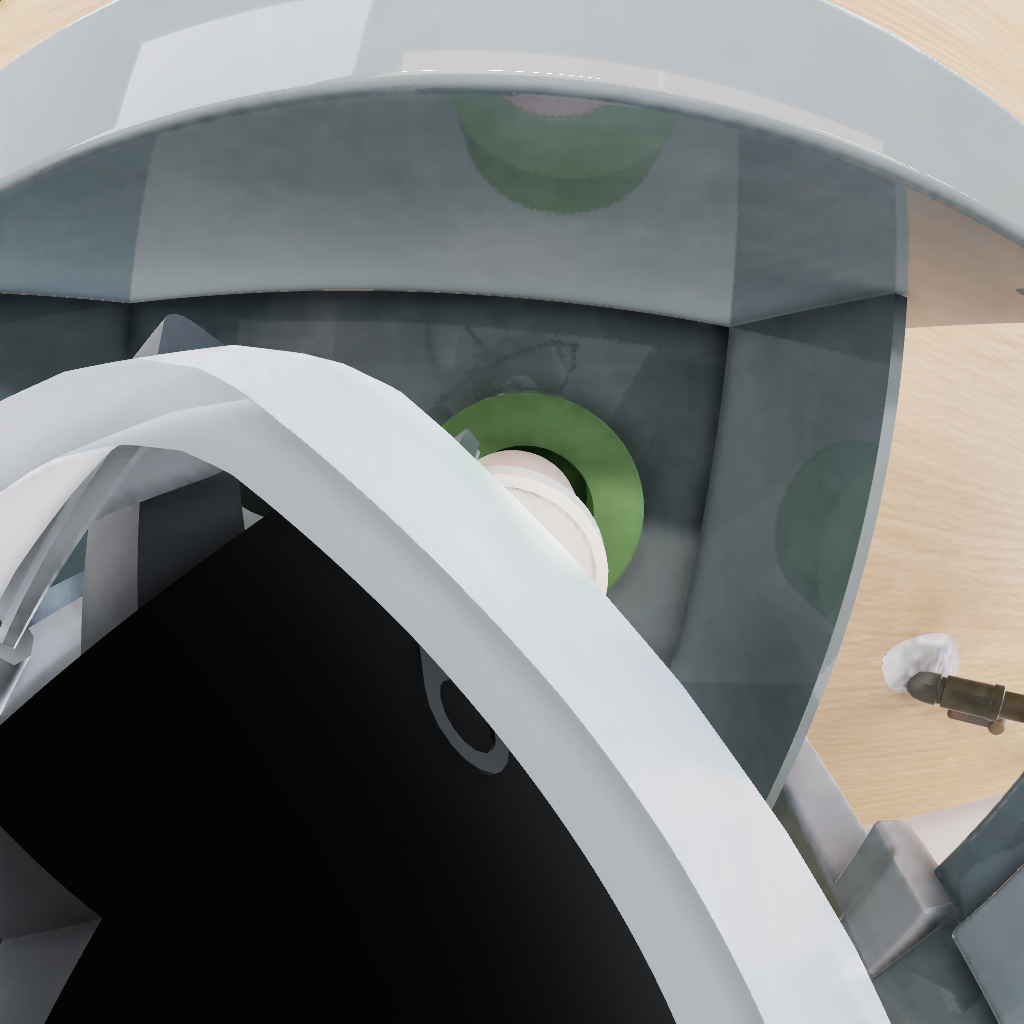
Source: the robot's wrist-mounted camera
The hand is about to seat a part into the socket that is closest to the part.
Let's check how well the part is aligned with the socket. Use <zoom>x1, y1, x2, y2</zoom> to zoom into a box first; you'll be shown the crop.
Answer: <zoom>370, 360, 650, 640</zoom>
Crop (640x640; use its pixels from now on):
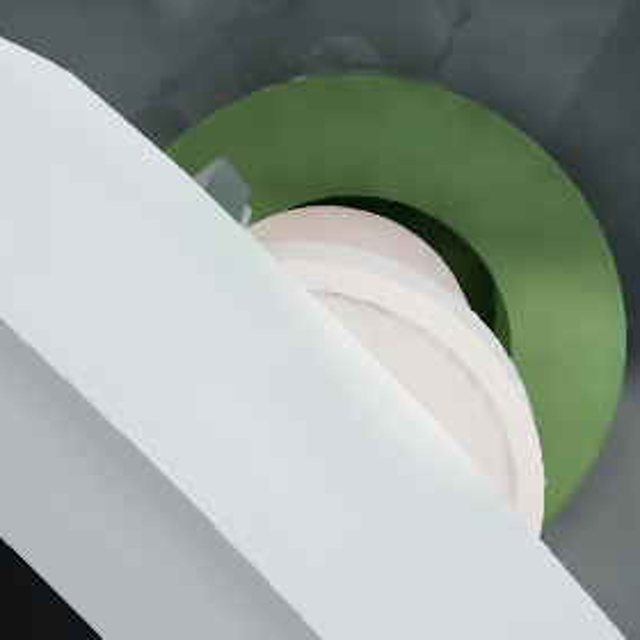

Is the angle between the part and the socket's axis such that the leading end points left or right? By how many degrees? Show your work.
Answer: Leading end at (328, 348)
10 mm back along its center line: (323, 372)
If it were straight, that would be at (324, 365)
The difference has a component of 1.7 px left
At about 6.98 px/mm, that's 1.7 / 6.98 = 0.2 mm
Its tail end leans asin(0.2 / 10) = 1° that way, so its leading end points right
Answer: 1° right

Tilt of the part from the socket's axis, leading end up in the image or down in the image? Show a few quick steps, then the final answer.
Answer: Leading end at (328, 348)
10 mm back along its center line: (323, 372)
If it were straight, that would be at (324, 365)
The difference has a component of 6.5 px down in the image
At about 6.73 px/mm, that's 6.5 / 6.73 = 1.0 mm
Its tail end leans asin(1.0 / 10) = 6° that way, so its leading end points up in the image
Answer: Up

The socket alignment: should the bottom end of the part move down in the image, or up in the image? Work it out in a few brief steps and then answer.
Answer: Leading end at (328, 348), socket at (353, 352)
Gap along the axis ≈ 9.5 mm
Pushed straight in, it lands at (331, 333)
Its miss has a component of 19.5 px up in the image
Scale that way ≈ 6.1 px/mm
Offset = 19.5 / 6.1 = 3.2 mm
Answer: Down
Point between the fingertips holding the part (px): (297, 455)
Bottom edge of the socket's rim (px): (352, 500)
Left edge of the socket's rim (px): (196, 350)
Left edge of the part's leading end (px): (183, 345)
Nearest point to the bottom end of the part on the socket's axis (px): (352, 368)
